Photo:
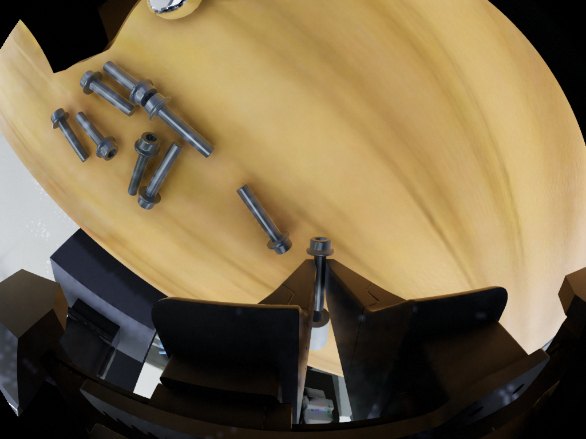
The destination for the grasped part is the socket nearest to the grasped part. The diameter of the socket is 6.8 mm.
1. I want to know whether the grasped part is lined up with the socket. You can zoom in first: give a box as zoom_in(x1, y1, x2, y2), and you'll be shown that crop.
zoom_in(270, 240, 380, 350)
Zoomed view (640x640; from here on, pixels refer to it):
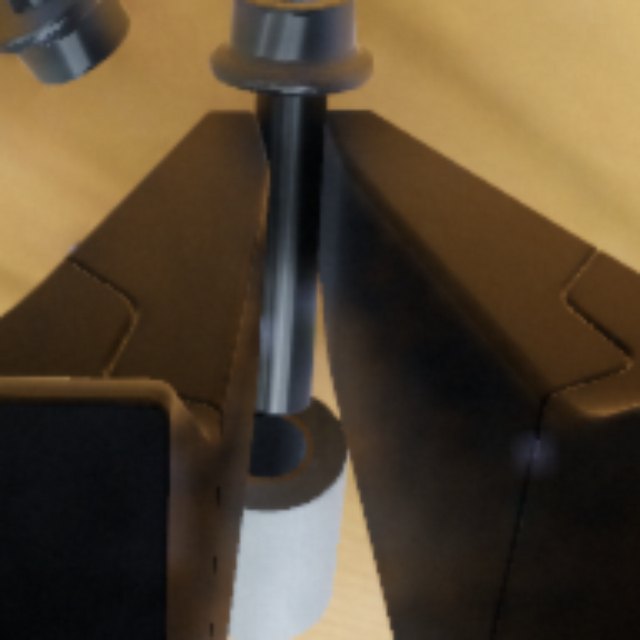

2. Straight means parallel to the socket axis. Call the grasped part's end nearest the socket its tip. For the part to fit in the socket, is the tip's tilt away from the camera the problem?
No

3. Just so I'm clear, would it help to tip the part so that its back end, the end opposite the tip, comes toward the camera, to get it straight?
Yes

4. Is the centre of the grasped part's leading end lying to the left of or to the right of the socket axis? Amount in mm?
Right, 0.8 mm

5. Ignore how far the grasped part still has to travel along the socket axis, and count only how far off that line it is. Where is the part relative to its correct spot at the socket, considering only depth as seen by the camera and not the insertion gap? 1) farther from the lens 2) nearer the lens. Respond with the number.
1

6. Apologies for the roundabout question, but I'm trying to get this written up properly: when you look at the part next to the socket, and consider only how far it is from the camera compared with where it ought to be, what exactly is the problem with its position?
It's too far from the camera

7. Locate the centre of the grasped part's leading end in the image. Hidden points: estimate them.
(277, 400)

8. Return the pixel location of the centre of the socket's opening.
(267, 446)

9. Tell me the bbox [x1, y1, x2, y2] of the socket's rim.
[227, 415, 306, 478]

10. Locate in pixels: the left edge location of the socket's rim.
(227, 445)

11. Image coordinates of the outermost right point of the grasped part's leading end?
(311, 401)

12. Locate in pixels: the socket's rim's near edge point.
(266, 478)

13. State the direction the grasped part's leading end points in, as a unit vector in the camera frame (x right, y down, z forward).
[0.00, 0.99, 0.17]

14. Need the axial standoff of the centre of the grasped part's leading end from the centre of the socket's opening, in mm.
4.8 mm

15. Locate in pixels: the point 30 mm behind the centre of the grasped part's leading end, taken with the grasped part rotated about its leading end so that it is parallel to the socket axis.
(286, 144)

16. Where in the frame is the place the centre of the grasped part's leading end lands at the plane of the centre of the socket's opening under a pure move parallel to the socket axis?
(276, 433)
